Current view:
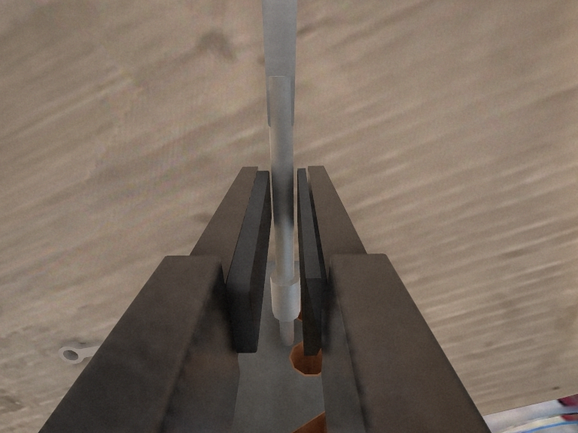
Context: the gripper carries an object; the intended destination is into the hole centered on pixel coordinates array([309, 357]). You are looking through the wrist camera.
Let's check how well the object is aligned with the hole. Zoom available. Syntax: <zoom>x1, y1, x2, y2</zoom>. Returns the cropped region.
<zoom>220, 280, 360, 420</zoom>
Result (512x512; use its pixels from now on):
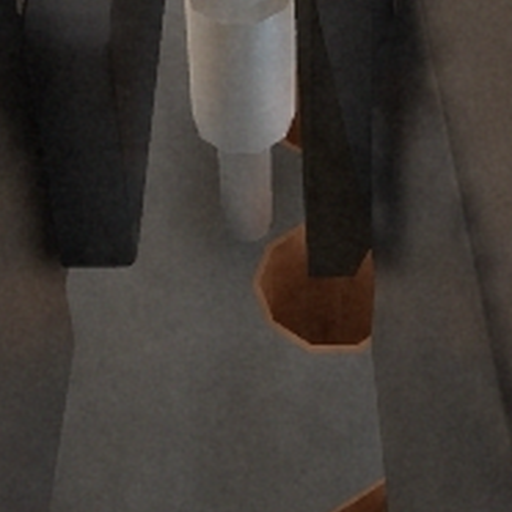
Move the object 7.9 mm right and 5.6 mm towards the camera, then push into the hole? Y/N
No. Tilt the object's rear end 6° away from the camera, pivoting on its leading end. Then make that move, and slide it straight in.
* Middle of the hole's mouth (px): (329, 283)
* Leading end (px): (246, 220)
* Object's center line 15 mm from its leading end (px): (244, 113)
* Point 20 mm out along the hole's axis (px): (335, 116)
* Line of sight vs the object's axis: 36°
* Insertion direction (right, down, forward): [0.00, 0.91, 0.41]
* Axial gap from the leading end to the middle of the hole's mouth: 1.4 mm
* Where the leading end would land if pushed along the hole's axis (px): (246, 231)
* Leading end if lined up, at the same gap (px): (329, 272)
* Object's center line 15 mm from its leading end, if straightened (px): (245, 100)
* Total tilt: 6°
